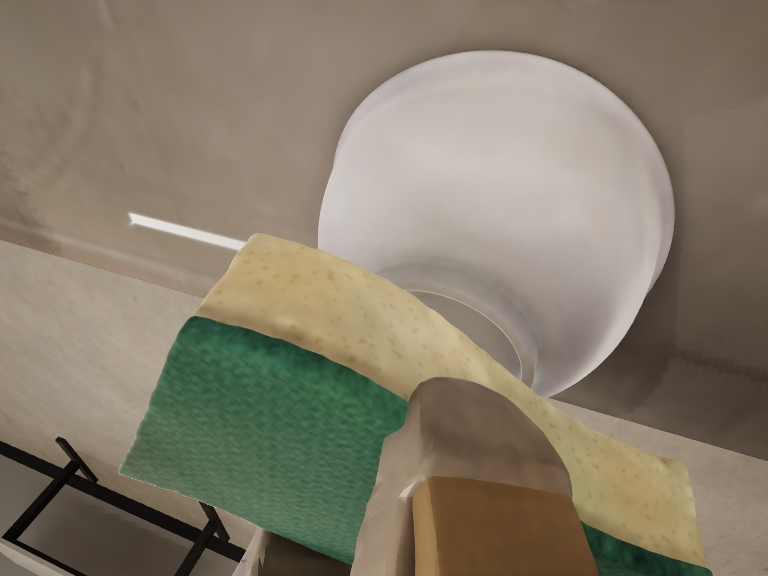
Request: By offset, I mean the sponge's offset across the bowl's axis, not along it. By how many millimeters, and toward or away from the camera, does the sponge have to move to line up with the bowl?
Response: 4.1 mm away from the camera.

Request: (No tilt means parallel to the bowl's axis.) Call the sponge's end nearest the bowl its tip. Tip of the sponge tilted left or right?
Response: Left
